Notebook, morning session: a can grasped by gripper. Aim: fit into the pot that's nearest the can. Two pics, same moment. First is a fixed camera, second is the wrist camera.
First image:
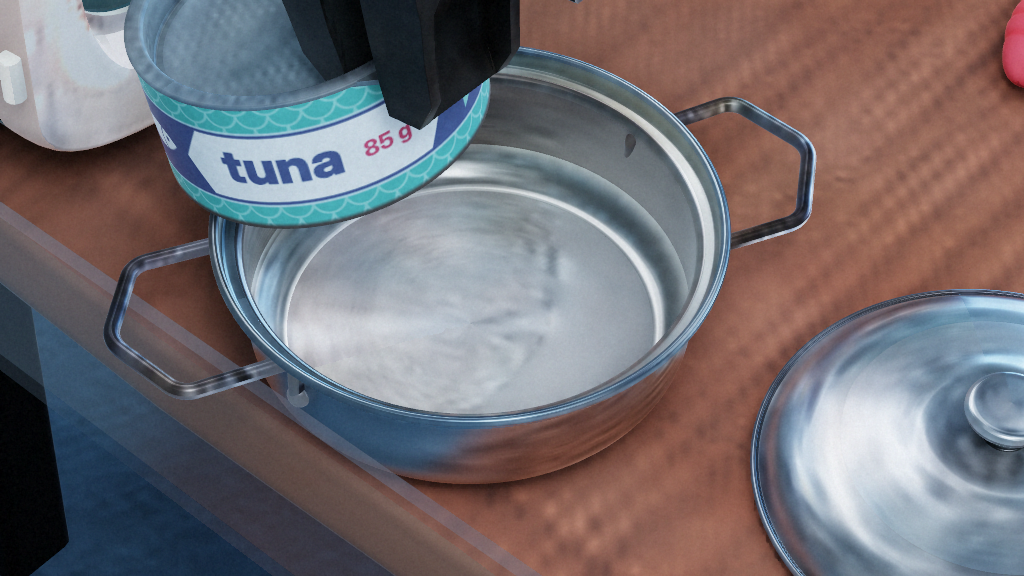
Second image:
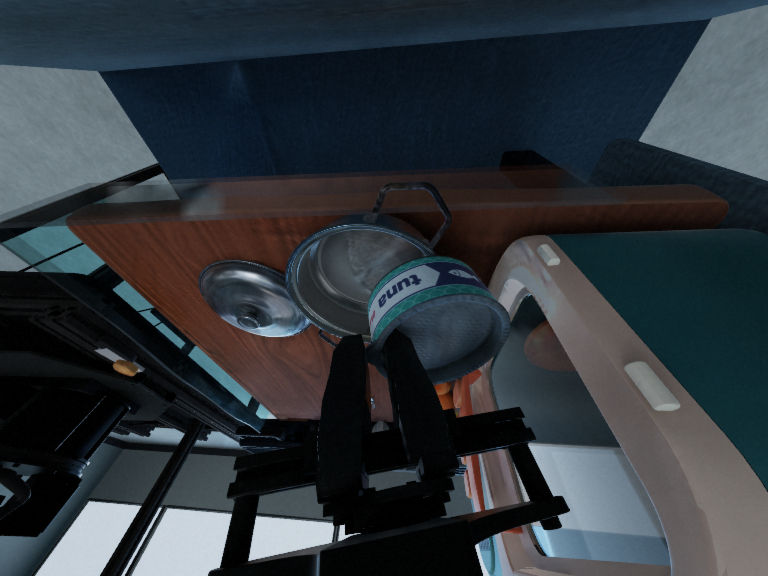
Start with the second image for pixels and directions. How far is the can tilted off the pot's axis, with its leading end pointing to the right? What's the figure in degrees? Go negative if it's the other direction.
-13
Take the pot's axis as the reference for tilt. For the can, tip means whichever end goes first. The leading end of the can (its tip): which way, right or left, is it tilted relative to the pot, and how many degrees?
Left, 13°
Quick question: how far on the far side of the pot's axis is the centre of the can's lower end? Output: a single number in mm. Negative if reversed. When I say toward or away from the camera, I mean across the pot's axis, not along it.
-5.5
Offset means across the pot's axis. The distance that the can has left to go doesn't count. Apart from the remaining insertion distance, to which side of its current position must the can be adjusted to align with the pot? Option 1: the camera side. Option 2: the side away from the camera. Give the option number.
2
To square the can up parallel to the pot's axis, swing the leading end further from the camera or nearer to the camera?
nearer
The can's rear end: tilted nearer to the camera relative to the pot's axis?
yes
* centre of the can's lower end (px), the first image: [330, 120]
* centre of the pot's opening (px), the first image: [470, 220]
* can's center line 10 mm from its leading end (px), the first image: [318, 81]
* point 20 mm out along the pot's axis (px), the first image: [470, 148]
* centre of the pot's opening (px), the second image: [367, 298]
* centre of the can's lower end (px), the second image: [423, 303]
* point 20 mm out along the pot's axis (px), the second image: [363, 323]
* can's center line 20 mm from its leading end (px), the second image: [434, 329]
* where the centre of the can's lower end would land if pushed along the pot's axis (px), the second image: [422, 294]
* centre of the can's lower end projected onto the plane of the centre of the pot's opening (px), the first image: [332, 148]
